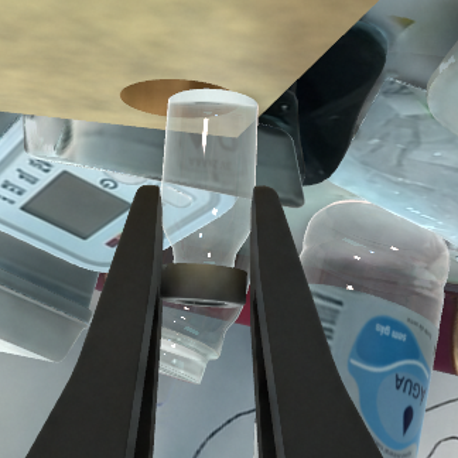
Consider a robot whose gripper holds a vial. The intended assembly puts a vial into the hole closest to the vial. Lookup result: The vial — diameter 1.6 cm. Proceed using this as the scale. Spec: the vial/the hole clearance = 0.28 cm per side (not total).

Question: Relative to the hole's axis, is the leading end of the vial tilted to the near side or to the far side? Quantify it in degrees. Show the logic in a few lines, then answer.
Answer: If it were straight, the vial would be seen about 72° from end-on
It's seen about 70° from end-on
Its rear end leans 72 - 70 = 2° to the near side, so its leading end points to the far side
=> far side, 2 degrees

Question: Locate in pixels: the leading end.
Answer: (212,105)

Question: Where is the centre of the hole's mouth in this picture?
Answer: (180,100)

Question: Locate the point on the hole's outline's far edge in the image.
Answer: (180,117)

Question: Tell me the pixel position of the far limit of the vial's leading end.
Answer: (211,119)

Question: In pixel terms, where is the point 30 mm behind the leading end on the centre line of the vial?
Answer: (203,276)

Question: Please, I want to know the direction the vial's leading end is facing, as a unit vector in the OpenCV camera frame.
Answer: [0.08, -0.94, 0.34]

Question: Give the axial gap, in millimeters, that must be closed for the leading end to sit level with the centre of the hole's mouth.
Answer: 0.5 mm

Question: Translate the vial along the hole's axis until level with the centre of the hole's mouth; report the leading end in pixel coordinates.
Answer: (212,102)

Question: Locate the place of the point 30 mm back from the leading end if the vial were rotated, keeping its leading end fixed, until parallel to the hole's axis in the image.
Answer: (204,276)
